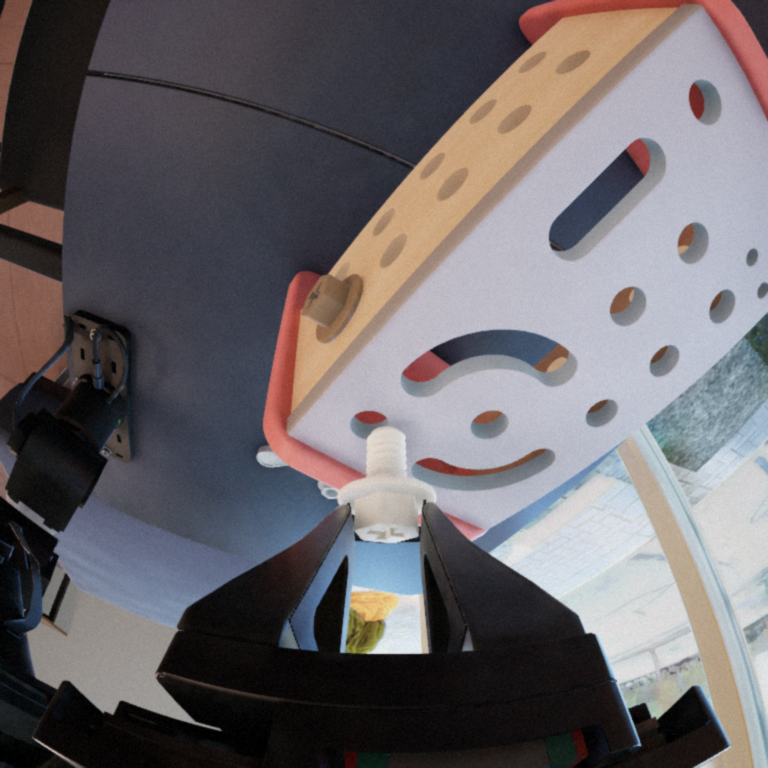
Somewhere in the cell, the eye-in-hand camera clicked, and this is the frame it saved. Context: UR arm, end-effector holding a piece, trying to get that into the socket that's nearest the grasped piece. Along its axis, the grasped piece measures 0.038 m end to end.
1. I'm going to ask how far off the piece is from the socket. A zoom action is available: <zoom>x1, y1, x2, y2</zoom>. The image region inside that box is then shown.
<zoom>300, 370, 490, 560</zoom>
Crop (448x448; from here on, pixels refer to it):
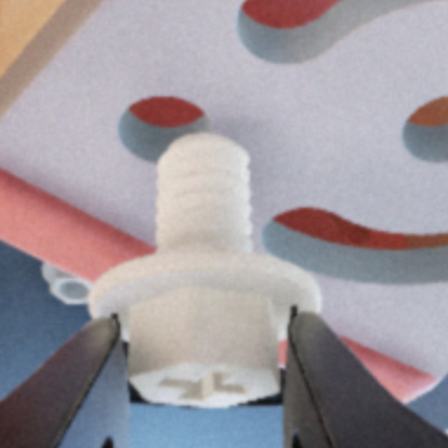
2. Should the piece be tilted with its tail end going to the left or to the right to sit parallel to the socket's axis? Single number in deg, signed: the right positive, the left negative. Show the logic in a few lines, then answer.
Leading end at (205, 151)
30 mm back along its center line: (208, 331)
If it were straight, that would be at (205, 309)
The difference has a component of 4.6 px to the right
At about 7.3 px/mm, that's 4.6 / 7.3 = 0.6 mm
Its tail end leans asin(0.6 / 30) = 1° that way, so its leading end points to the left
Answer: -1
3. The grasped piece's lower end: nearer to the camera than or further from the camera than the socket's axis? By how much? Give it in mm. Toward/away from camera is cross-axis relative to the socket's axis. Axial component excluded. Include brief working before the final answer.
Leading end at (205, 151), socket at (165, 131)
Gap along the axis ≈ 6.5 mm
Pushed straight in, it lands at (205, 123)
Its miss has a component of 9.4 px nearer to the camera
Scale that way ≈ 4.41 px/mm
Offset = 9.4 / 4.41 = 2.1 mm
Answer: nearer, 2.1 mm
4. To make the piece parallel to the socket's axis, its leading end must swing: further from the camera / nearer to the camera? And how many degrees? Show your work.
Leading end at (205, 151)
30 mm back along its center line: (208, 331)
If it were straight, that would be at (205, 309)
The difference has a component of 25.1 px further from the camera
At about 4.01 px/mm, that's 25.1 / 4.01 = 6.3 mm
Its tail end leans asin(6.3 / 30) = 12° that way, so its leading end points nearer to the camera
Answer: further, 12°
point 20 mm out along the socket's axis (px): (160, 225)
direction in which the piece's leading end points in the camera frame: [-0.01, -0.77, 0.64]
